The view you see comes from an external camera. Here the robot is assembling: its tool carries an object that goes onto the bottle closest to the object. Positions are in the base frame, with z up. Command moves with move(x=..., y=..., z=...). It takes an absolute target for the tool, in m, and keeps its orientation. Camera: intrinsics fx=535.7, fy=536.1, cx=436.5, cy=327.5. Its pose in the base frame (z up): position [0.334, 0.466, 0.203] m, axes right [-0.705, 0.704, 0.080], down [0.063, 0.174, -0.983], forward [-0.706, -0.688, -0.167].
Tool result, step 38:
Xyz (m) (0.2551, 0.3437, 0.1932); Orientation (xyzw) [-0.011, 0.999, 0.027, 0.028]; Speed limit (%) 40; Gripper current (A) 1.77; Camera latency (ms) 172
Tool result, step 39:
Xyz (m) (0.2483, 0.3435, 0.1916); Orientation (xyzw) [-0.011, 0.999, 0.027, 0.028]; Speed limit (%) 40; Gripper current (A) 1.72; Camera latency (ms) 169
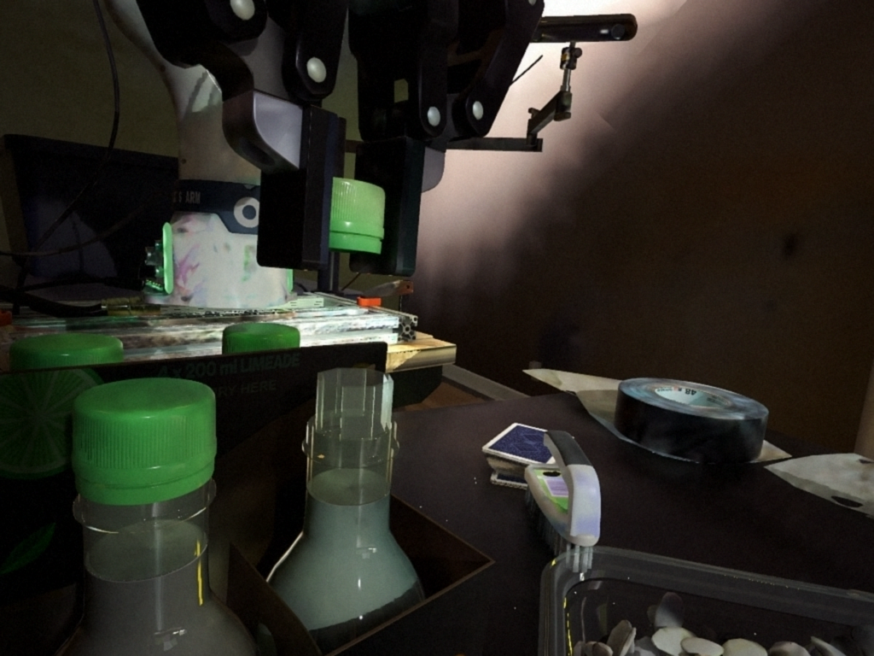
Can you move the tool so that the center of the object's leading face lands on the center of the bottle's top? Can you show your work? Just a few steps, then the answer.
Now at (0.2483, 0.3435, 0.1916)
Move by (0.0009, 0.0134, -0.0326)
x: 0.2483 + 0.0009 = 0.2492
y: 0.3435 + 0.0134 = 0.3569
z: 0.1916 - 0.0326 = 0.1590
Answer: move(x=0.2492, y=0.3569, z=0.1590)
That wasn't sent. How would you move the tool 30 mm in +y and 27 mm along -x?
move(x=0.2213, y=0.3735, z=0.1916)
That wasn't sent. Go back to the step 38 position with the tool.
move(x=0.2551, y=0.3437, z=0.1932)
